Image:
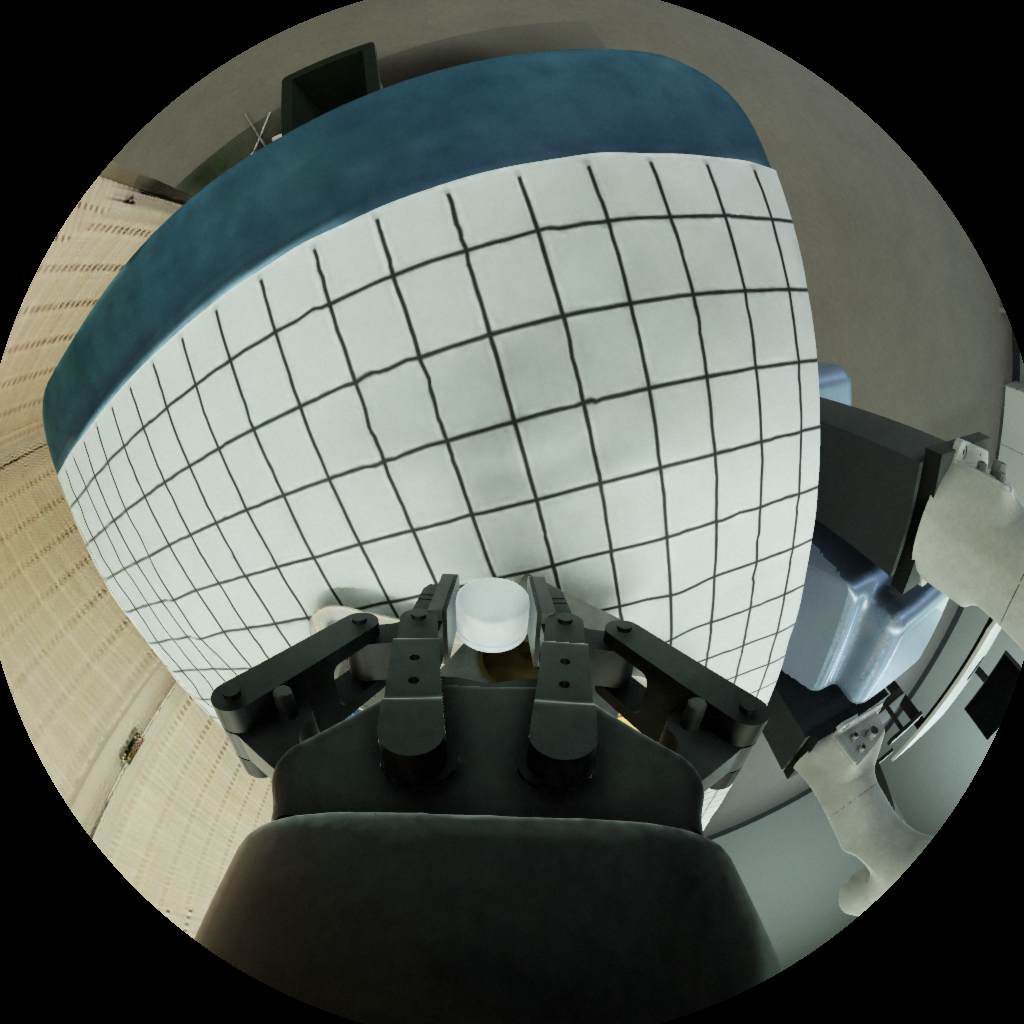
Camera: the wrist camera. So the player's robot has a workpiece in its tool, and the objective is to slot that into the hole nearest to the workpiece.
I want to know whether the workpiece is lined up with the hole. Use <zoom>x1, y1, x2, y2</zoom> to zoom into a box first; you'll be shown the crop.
<zoom>390, 510, 640, 760</zoom>
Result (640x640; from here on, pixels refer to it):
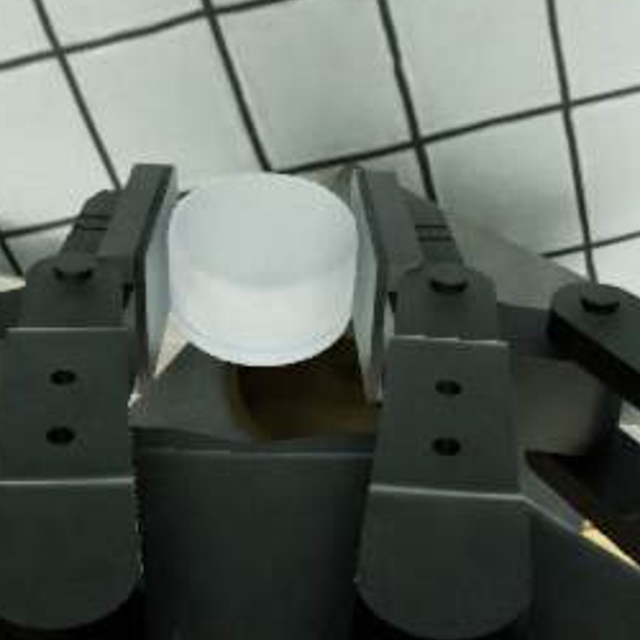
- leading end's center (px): [261, 300]
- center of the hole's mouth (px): [327, 393]
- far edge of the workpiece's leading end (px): [287, 246]
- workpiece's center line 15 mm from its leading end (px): [262, 232]
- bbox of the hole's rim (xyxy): [237, 327, 414, 466]
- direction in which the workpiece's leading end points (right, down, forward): [-0.05, 0.91, 0.42]
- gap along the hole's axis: 15.0 mm
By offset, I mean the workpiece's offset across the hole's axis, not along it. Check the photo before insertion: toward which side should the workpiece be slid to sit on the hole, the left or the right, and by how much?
The right, 16.9 mm
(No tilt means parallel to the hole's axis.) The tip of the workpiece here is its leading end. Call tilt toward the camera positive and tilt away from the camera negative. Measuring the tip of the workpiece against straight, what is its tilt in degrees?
-5°
